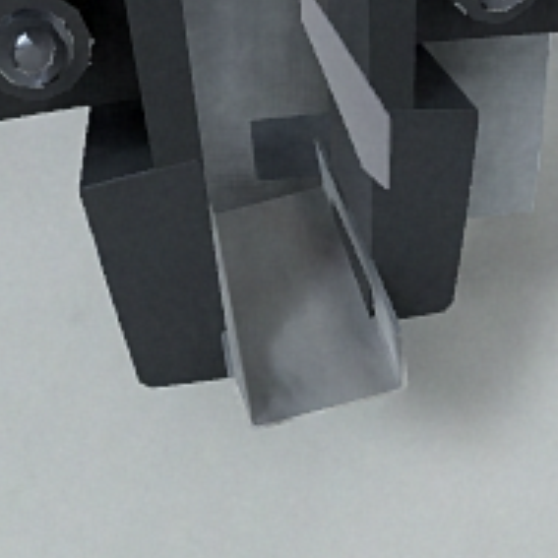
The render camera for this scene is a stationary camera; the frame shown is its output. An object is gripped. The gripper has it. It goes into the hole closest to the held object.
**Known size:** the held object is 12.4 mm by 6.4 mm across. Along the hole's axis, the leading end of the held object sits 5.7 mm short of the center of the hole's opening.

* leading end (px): (263, 178)
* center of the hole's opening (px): (315, 145)
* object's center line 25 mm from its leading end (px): (315, 358)
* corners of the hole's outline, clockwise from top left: (249, 120), (376, 108), (377, 169), (255, 181)
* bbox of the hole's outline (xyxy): [249, 108, 377, 181]
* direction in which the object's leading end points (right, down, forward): [-0.13, -0.60, 0.79]
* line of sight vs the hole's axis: 28°
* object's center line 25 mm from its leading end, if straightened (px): (287, 347)
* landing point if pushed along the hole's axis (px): (259, 152)
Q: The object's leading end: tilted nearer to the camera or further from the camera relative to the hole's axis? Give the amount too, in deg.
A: nearer, 4°
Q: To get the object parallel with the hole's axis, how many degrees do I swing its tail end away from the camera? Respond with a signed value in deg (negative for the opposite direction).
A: -4
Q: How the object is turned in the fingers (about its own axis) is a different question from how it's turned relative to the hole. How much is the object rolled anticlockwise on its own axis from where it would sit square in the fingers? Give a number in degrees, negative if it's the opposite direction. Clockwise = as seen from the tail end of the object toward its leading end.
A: 8
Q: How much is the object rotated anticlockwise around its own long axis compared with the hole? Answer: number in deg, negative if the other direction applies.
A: 8
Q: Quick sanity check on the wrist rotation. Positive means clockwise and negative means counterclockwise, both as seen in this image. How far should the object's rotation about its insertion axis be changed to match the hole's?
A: 8°
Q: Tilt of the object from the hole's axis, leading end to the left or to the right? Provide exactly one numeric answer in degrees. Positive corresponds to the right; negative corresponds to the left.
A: -4
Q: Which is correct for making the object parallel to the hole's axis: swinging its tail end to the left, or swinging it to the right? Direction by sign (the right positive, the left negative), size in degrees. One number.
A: -4
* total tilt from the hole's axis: 6°
